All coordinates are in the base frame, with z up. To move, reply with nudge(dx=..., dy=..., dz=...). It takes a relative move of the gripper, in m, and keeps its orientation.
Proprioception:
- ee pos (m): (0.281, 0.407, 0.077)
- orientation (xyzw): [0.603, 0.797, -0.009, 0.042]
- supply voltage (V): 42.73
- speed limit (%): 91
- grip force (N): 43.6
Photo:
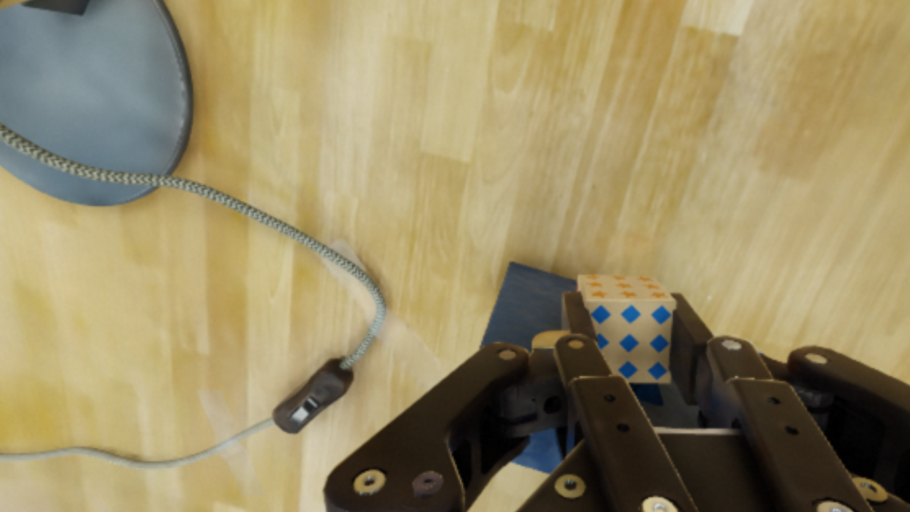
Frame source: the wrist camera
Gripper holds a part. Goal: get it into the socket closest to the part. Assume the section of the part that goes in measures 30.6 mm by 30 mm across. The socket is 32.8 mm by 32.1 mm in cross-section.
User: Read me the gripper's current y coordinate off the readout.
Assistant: 0.407 m

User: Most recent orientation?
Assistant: [0.603, 0.797, -0.009, 0.042]
